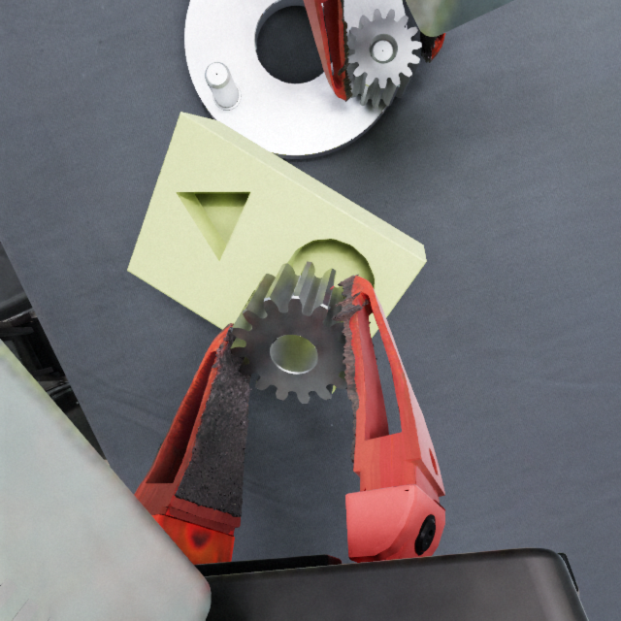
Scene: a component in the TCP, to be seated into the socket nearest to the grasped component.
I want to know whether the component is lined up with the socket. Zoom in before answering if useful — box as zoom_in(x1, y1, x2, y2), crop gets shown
zoom_in(170, 240, 420, 490)
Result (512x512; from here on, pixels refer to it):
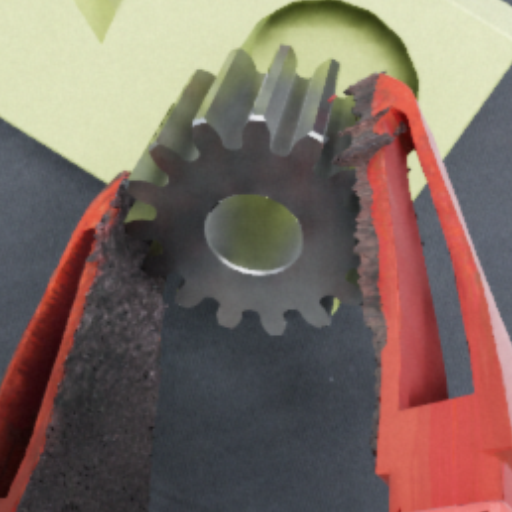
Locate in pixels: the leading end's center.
(280,150)
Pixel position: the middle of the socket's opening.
(323,93)
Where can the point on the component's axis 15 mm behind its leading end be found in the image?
(265,197)
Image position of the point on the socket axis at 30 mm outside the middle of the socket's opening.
(293,137)
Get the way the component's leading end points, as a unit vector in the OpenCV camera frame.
[0.16, -0.52, 0.84]
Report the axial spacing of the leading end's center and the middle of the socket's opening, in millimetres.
39
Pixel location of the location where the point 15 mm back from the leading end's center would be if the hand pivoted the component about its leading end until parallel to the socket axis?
(258,182)
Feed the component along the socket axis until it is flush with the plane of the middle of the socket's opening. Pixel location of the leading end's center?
(321,91)
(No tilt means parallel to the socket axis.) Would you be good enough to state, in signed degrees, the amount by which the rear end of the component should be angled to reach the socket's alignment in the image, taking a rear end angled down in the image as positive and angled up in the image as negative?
-11°
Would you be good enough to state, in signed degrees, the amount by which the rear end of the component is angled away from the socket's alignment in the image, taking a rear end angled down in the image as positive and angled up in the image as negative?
+11°
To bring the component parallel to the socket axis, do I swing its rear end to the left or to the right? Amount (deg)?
4° left
